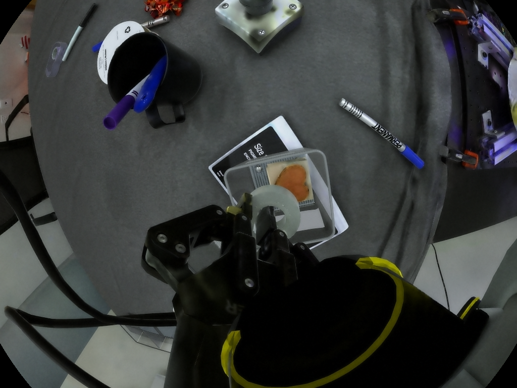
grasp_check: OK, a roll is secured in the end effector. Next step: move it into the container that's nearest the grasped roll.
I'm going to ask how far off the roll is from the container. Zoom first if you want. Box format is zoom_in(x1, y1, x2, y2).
zoom_in(150, 120, 350, 320)
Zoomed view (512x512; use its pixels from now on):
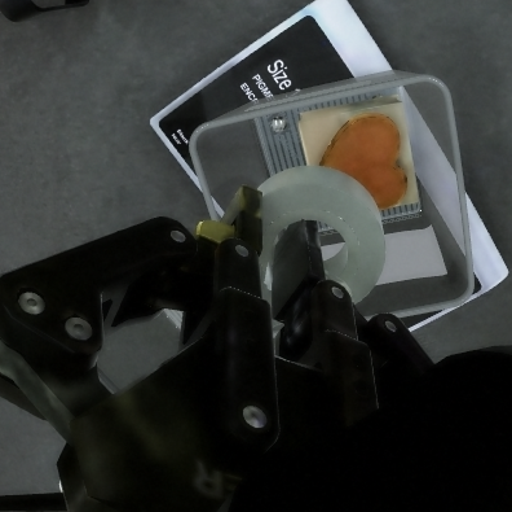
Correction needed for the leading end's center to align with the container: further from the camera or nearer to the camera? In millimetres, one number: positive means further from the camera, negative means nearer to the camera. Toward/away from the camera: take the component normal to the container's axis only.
-2.8
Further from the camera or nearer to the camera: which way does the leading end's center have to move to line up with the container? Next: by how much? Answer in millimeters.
2.8 mm nearer
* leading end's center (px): (312, 231)
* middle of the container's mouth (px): (340, 223)
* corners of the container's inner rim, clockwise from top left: (188, 133), (442, 77), (471, 300), (255, 337)
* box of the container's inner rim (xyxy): [188, 77, 471, 337]
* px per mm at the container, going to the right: 2.6
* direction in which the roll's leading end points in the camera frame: [0.10, -0.37, 0.92]
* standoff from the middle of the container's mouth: 2.7 mm
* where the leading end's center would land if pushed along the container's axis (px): (312, 228)
